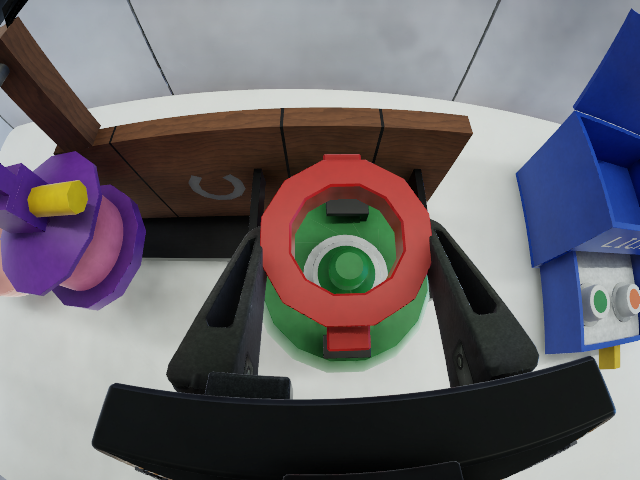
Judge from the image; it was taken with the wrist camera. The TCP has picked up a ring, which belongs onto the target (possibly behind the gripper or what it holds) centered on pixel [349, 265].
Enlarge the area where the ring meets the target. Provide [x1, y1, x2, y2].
[190, 100, 480, 390]
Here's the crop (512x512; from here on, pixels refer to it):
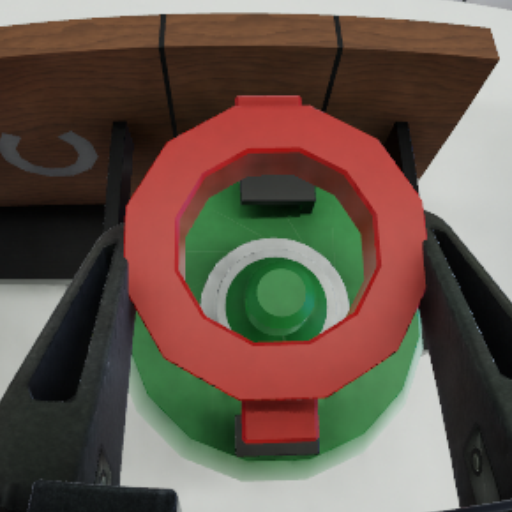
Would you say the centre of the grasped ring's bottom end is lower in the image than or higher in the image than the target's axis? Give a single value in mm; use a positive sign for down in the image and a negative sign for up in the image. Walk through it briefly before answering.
Bottom at x=274, y=259, target at x=281, y=292
Gap along the axis ≈ 35.0 mm
Pushed straight on, it lands at x=264, y=296
Its miss has a component of 4.7 px down in the image
Scale that way ≈ 3.44 px/mm
Offset = 4.7 / 3.44 = 1.4 mm
So: 1.4
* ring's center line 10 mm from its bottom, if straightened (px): x=278, y=244
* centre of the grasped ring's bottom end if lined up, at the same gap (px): x=296, y=253
